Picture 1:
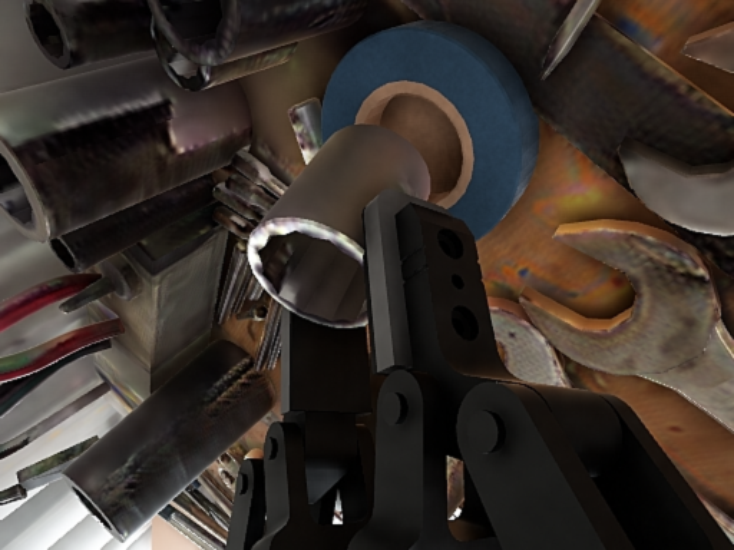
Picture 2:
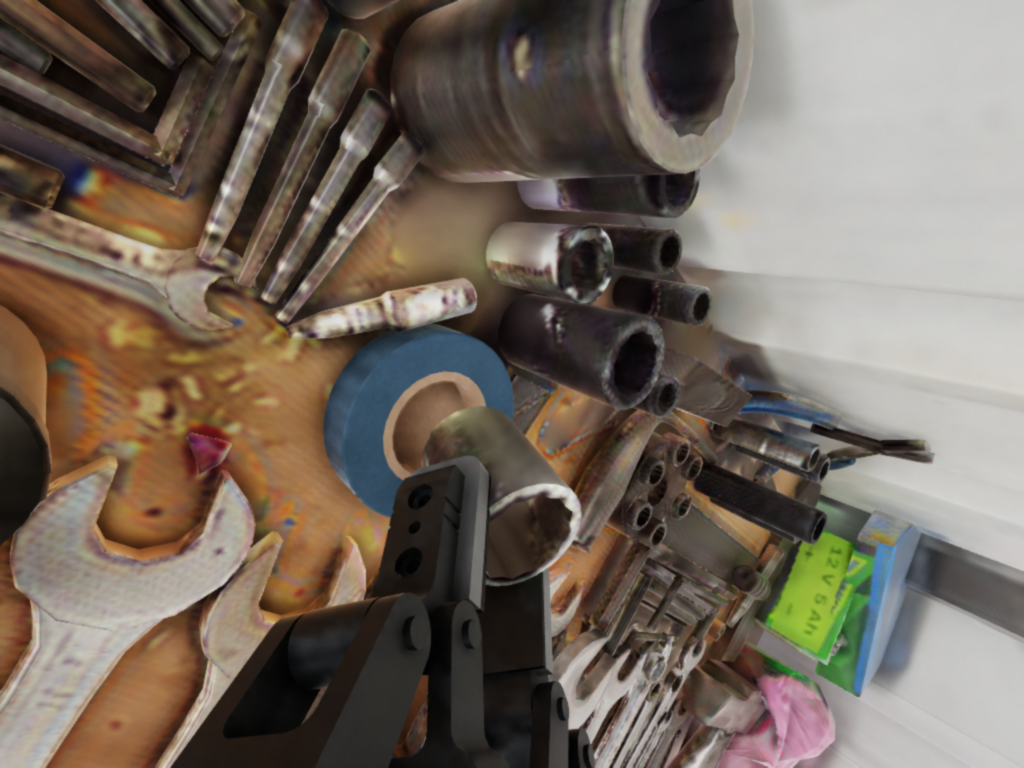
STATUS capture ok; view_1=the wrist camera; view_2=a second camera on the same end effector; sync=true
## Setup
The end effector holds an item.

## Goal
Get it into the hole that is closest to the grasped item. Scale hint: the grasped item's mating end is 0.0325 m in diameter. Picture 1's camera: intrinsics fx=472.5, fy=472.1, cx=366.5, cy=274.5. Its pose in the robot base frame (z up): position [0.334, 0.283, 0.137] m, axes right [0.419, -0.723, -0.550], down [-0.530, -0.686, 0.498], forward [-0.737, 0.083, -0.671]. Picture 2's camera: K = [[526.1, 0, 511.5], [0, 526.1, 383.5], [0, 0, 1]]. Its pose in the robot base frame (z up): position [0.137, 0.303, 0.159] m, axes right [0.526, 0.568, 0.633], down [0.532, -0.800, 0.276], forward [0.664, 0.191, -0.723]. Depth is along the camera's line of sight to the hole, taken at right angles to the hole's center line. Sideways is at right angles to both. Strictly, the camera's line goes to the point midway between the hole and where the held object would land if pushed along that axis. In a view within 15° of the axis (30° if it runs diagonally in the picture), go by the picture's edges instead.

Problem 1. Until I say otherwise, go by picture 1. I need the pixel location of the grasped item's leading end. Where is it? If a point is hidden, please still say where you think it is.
(373, 177)
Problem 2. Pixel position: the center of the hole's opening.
(409, 153)
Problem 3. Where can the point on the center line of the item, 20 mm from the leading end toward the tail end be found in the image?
(347, 222)
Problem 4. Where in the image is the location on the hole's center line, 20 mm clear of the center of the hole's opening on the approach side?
(373, 176)
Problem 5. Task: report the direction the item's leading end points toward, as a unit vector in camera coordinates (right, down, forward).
[0.34, -0.70, 0.63]
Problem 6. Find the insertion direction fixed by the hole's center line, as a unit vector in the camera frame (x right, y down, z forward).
[0.55, -0.50, 0.67]
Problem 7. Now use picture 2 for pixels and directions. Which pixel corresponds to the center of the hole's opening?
(438, 429)
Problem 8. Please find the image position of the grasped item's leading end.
(469, 449)
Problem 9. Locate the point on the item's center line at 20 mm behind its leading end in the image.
(494, 489)
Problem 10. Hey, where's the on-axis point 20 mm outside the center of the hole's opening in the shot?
(472, 451)
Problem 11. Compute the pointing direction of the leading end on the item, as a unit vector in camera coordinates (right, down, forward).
[-0.42, -0.47, 0.78]
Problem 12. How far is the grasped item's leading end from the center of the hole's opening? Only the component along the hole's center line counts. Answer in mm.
19 mm
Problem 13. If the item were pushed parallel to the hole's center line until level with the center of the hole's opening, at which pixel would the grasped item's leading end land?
(437, 429)
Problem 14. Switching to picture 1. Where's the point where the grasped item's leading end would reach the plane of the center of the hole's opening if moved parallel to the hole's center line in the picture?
(408, 154)
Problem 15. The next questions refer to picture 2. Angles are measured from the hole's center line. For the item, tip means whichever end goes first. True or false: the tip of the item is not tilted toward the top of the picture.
False
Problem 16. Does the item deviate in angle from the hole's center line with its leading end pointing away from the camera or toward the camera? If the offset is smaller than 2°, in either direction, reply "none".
away
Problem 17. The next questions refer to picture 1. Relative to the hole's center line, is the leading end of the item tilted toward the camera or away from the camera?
away
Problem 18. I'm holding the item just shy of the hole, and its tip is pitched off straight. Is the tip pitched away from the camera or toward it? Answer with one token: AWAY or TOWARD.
AWAY
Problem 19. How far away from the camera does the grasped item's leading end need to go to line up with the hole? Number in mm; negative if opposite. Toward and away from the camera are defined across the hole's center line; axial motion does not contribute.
-1
